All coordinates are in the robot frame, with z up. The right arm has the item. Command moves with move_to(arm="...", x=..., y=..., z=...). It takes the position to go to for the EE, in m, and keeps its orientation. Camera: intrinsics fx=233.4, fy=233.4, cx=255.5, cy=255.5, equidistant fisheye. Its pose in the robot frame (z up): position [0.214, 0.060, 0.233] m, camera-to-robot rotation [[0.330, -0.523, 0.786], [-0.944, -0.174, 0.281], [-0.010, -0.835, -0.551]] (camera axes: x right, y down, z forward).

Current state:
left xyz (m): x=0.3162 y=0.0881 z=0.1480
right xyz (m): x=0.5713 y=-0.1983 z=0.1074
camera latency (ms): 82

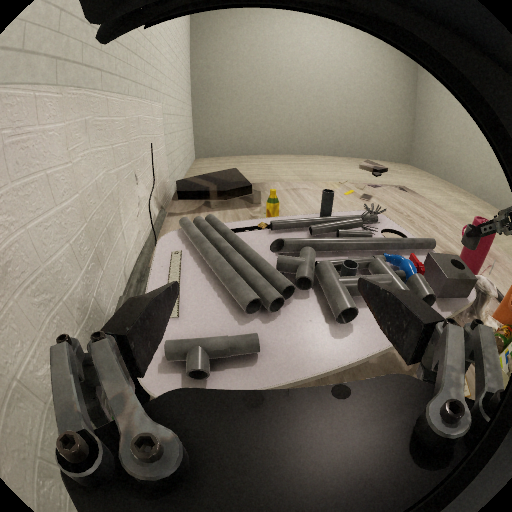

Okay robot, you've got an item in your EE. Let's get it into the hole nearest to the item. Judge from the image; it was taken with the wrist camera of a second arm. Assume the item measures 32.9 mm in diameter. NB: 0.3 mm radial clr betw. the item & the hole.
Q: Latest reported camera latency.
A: 82 ms
